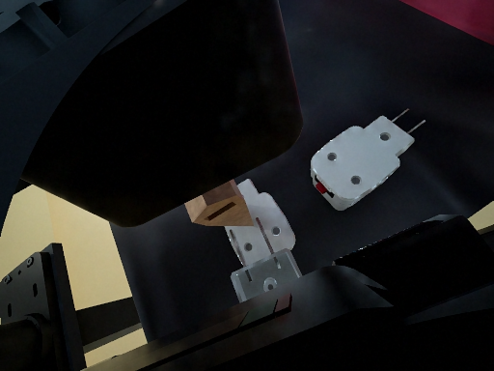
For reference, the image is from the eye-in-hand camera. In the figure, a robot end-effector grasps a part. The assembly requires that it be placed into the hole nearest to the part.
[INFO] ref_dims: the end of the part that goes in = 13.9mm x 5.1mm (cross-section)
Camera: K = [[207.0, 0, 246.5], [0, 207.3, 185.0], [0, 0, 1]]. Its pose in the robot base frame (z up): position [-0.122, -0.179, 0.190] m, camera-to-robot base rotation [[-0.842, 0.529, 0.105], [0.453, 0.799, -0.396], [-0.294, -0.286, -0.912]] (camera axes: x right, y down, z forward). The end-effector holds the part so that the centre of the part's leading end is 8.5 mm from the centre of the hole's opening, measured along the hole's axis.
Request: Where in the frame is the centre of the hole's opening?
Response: (220, 211)

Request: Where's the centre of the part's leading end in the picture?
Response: (244, 224)

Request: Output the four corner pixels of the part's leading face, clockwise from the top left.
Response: (228, 230), (257, 216), (258, 218), (230, 231)

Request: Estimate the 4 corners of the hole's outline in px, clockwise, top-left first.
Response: (203, 219), (231, 201), (236, 204), (209, 221)

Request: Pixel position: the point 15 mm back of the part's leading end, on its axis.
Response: (258, 256)

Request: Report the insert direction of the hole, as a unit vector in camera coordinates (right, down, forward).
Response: [-0.45, -0.80, 0.40]

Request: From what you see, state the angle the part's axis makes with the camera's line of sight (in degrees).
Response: 80°

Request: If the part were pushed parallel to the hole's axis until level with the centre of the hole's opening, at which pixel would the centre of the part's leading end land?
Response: (235, 208)

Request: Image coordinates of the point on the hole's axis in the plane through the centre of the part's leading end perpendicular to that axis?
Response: (228, 228)

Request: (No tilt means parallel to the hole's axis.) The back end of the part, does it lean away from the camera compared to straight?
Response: Yes

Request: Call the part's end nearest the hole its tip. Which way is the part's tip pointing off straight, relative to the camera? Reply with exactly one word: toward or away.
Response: toward

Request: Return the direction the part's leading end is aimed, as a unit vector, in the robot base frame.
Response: [-0.09, -0.99, 0.05]

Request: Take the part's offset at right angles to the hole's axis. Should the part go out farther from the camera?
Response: No

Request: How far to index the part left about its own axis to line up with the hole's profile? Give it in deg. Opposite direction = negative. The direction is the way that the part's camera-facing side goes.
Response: 10

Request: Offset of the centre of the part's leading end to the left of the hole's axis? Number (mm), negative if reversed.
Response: -7

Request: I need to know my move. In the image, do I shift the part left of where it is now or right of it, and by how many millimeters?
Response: Left of it, 7 mm

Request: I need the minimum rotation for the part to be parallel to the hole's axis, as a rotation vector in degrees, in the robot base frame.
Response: [3, 0, 5]

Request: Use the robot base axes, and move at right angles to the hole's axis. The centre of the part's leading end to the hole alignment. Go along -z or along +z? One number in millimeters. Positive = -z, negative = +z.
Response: -7

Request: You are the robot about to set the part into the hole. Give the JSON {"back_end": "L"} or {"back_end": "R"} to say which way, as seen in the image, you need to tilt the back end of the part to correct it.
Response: {"back_end": "R"}

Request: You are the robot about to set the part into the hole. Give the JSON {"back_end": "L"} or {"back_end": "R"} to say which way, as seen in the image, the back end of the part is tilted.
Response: {"back_end": "L"}

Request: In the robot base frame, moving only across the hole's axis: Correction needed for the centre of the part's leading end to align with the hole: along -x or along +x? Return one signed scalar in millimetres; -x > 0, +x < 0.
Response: -5

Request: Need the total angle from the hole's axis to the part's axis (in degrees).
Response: 6°
